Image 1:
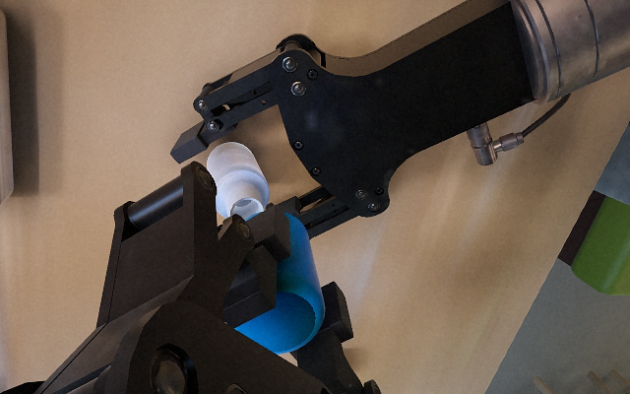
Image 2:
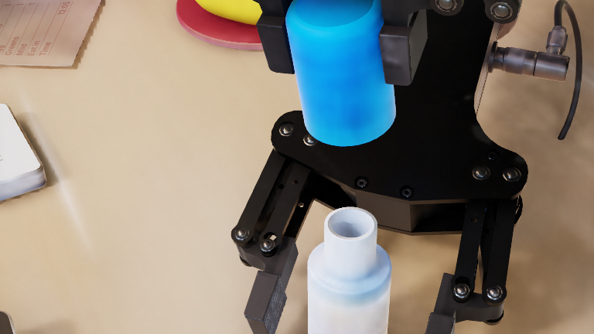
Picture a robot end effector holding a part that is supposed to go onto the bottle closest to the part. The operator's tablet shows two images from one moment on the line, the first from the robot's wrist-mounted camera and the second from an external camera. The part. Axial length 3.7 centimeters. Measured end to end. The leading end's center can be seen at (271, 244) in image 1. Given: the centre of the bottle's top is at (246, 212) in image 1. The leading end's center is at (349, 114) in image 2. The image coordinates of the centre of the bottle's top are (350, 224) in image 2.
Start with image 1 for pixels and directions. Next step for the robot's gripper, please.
Swing the part's tail end 9° right and 3° away from the camera, pivoting on its leading end. Shift the part 4.5 mm left and 4.5 mm away from the camera. Then guide it straight on.
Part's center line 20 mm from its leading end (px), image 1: (273, 280)
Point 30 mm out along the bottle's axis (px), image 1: (259, 250)
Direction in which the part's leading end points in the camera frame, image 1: [-0.14, -0.42, 0.90]
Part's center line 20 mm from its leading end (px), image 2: (341, 58)
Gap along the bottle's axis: 35.7 mm
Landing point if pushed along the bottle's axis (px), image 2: (347, 210)
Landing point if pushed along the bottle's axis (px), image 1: (254, 200)
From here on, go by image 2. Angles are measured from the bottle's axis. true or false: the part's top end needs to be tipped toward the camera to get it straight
false
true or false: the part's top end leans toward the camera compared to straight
true
